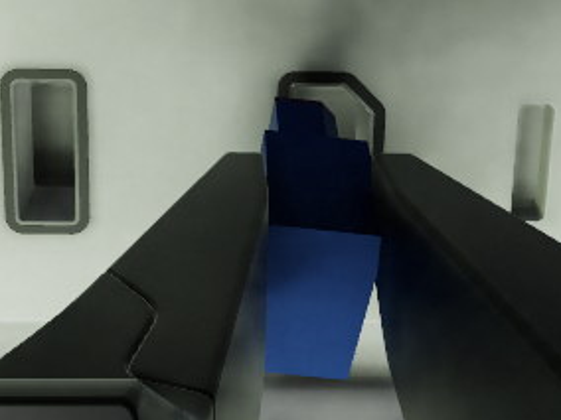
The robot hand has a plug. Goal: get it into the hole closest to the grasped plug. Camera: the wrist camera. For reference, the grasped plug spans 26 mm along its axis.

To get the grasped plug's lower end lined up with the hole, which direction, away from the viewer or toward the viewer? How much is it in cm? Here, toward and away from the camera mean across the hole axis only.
0.21 cm away
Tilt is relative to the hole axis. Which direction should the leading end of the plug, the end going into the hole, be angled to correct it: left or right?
left
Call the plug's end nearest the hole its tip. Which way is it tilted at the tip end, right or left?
right
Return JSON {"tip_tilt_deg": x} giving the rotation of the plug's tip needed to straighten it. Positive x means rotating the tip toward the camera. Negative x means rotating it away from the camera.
{"tip_tilt_deg": -14}
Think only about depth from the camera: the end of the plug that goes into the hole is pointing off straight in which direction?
Toward the camera
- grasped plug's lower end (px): (295, 152)
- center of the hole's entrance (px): (327, 152)
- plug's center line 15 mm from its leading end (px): (303, 233)
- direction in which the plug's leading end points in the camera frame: [-0.01, -0.47, 0.88]
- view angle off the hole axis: 24 deg
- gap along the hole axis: 0.26 cm
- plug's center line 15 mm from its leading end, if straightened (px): (305, 204)
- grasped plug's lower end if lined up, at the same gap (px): (329, 160)
